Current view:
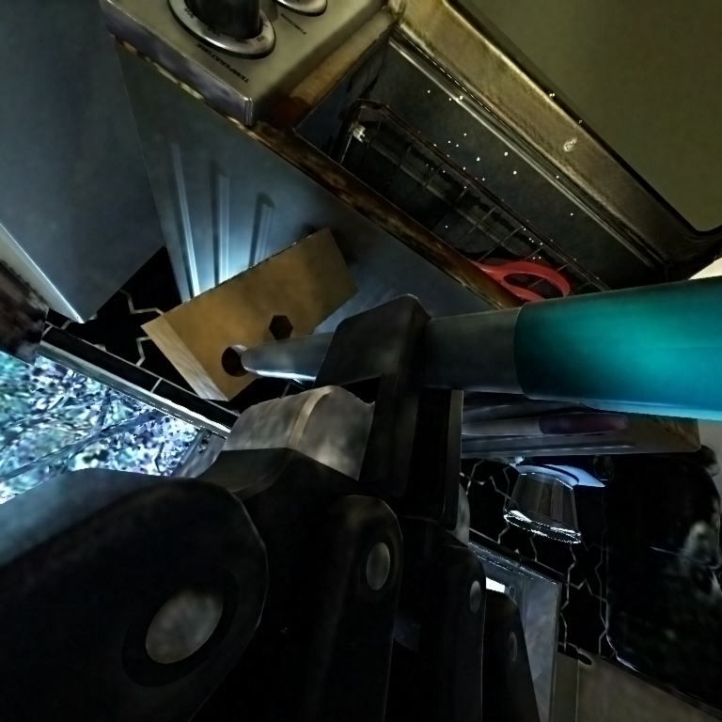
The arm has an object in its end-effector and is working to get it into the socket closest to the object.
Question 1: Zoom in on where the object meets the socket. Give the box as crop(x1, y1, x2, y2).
crop(200, 290, 340, 430)
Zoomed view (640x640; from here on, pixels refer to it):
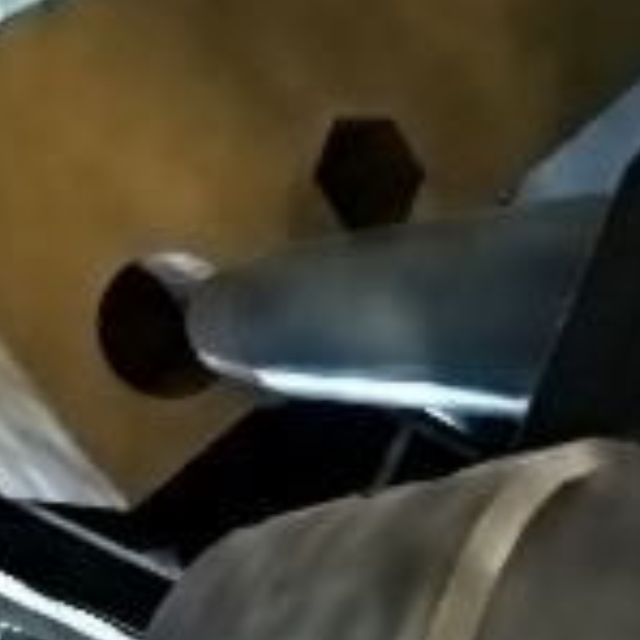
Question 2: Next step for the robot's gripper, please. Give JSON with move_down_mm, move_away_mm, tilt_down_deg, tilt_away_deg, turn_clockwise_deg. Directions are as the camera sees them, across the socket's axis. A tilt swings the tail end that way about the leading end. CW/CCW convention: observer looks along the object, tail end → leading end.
{"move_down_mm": -0.1, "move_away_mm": 1.6, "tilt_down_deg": -1, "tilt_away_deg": 2, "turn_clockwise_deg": 0}
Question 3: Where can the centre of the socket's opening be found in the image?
(171, 325)
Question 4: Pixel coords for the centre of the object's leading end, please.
(237, 321)
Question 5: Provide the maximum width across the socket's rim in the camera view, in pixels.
148 px
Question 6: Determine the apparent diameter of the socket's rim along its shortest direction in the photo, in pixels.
143 px
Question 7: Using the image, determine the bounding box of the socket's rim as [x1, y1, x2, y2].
[97, 252, 240, 399]
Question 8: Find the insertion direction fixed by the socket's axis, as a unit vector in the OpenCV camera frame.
[-0.73, 0.04, 0.68]
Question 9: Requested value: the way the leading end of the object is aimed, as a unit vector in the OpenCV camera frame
[-0.71, 0.01, 0.70]
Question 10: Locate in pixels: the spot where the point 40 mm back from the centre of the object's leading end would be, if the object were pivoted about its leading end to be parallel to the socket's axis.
(536, 294)
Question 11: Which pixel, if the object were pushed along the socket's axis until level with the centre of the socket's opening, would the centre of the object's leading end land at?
(155, 328)
